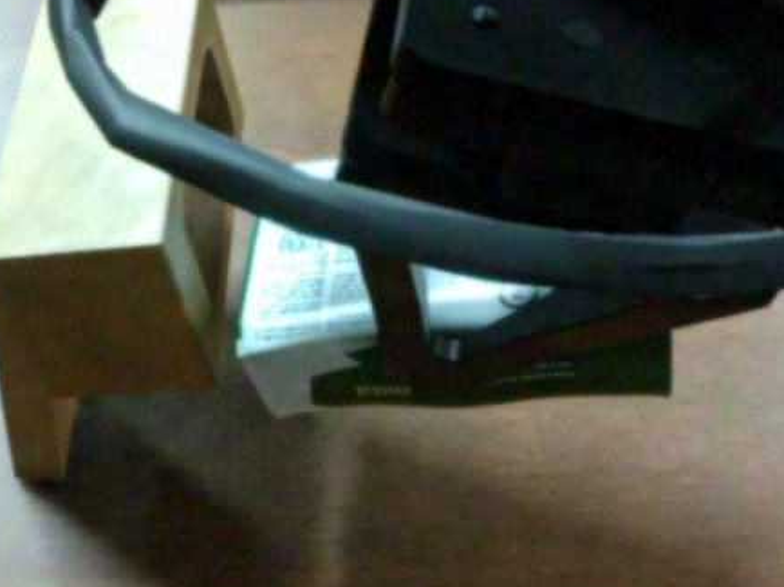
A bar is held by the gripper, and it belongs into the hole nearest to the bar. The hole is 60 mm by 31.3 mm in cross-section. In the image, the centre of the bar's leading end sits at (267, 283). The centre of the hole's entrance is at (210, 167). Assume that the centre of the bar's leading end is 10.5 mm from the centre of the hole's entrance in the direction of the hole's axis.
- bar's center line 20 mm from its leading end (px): (352, 275)
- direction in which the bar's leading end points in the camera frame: [-0.93, 0.07, 0.36]
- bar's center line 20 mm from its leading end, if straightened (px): (355, 276)
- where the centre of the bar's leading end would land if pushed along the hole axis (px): (221, 287)
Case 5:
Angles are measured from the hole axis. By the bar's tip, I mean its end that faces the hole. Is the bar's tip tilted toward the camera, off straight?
No.
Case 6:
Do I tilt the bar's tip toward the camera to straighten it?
Yes.
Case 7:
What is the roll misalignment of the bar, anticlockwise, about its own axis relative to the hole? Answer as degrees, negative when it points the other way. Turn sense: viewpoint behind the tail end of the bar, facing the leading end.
-1
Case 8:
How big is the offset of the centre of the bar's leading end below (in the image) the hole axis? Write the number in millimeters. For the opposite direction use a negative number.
27.0
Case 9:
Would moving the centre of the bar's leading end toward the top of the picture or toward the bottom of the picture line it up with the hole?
up
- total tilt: 8 deg
